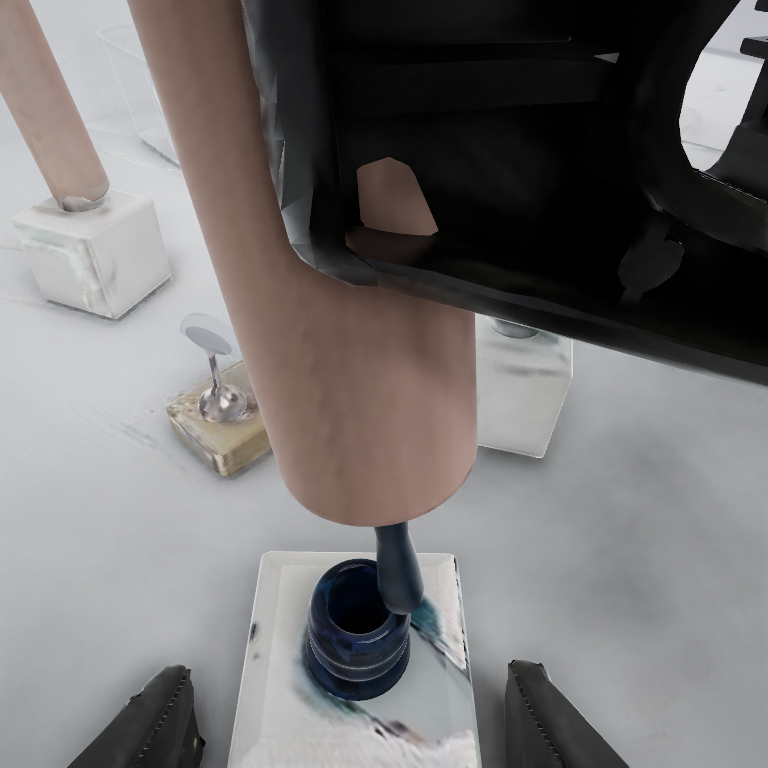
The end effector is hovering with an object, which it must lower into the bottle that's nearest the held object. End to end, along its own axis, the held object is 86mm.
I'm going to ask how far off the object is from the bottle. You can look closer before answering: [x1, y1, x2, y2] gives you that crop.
[240, 380, 550, 690]
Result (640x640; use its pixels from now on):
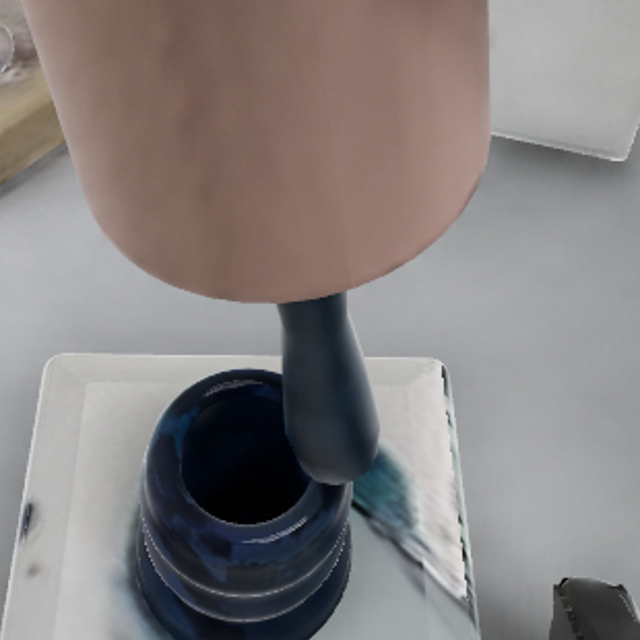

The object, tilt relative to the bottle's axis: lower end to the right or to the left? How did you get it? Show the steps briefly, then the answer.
Lower end at (337, 454)
20 mm back along its center line: (297, 215)
If it were straight, that would be at (371, 220)
The difference has a component of 73.8 px to the left
At about 24.58 px/mm, that's 73.8 / 24.58 = 3.0 mm
Its rear end leans asin(3.0 / 20) = 9° that way, so its lower end points to the right
So: Right

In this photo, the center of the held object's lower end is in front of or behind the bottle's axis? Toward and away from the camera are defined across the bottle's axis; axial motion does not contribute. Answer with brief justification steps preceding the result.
Lower end at (337, 454), bottle at (247, 451)
Gap along the axis ≈ 4.7 mm
Pushed straight in, it lands at (332, 494)
Its miss has a component of 34.7 px toward the viewer
Scale that way ≈ 17.45 px/mm
Offset = 34.7 / 17.45 = 2.0 mm
So: In front

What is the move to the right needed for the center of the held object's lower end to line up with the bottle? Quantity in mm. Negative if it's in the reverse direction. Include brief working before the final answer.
Lower end at (337, 454), bottle at (247, 451)
Gap along the axis ≈ 4.7 mm
Pushed straight in, it lands at (332, 494)
Its miss has a component of 88.0 px to the right
Scale that way ≈ 18.0 px/mm
Offset = 88.0 / 18.0 = 4.9 mm
So: -4.9
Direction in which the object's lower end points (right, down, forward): [0.11, 0.74, 0.66]
